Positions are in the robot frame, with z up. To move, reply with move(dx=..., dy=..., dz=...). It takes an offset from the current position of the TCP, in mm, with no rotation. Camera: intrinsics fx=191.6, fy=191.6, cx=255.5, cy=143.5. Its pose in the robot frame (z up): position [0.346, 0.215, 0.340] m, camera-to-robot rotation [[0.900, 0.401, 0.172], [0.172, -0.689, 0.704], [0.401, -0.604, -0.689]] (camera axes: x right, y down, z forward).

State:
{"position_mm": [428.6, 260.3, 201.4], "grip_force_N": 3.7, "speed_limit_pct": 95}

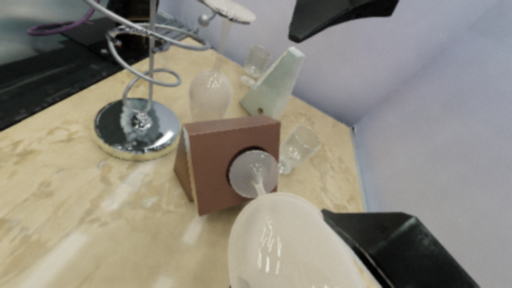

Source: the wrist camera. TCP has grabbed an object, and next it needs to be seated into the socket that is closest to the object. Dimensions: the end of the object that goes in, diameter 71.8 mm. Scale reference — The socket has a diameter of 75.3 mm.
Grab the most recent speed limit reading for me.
95%
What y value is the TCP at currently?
260.3
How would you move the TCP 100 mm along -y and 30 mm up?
move(dx=0.0, dy=-100.0, dz=30.0)
